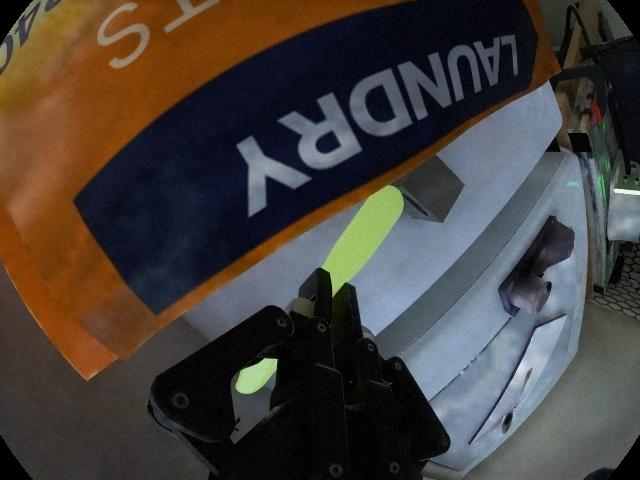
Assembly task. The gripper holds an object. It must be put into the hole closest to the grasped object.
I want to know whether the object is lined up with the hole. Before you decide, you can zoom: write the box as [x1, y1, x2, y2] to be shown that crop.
[270, 90, 470, 290]
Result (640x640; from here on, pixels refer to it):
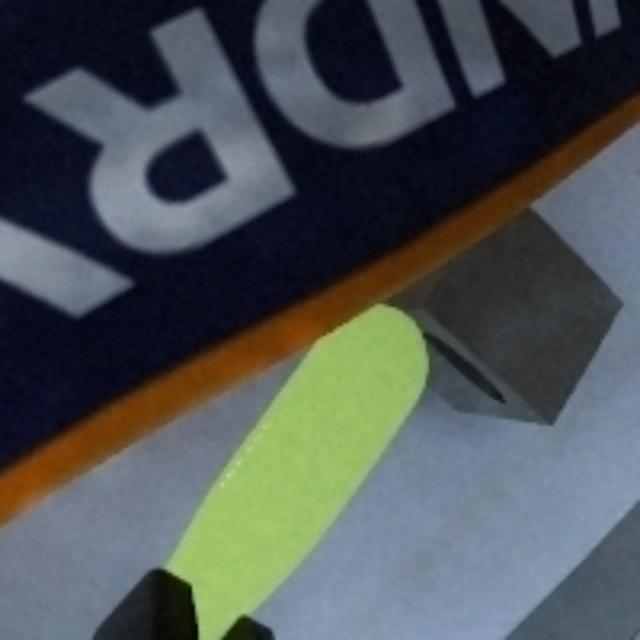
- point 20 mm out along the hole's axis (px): [410, 451]

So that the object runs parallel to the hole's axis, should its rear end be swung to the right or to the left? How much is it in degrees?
right, 2°

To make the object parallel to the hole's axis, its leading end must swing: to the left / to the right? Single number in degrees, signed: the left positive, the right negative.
+2
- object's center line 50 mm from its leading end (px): [241, 539]
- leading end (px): [407, 316]
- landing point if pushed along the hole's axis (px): [414, 305]
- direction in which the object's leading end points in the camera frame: [0.59, -0.80, -0.11]

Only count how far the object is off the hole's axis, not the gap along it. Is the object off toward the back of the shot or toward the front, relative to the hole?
Toward the front

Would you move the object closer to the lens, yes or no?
No

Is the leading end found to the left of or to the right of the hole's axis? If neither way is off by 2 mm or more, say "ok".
left

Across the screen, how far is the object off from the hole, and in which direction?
14.4 mm to the left
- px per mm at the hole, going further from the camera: 1.4
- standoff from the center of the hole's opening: 2.4 mm
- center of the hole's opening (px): [465, 368]

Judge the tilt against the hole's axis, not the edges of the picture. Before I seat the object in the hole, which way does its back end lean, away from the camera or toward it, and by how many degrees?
Away from the camera, by 4 degrees.

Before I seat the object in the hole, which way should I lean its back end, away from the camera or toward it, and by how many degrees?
Toward the camera, by 4 degrees.
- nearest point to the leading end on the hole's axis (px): [459, 378]
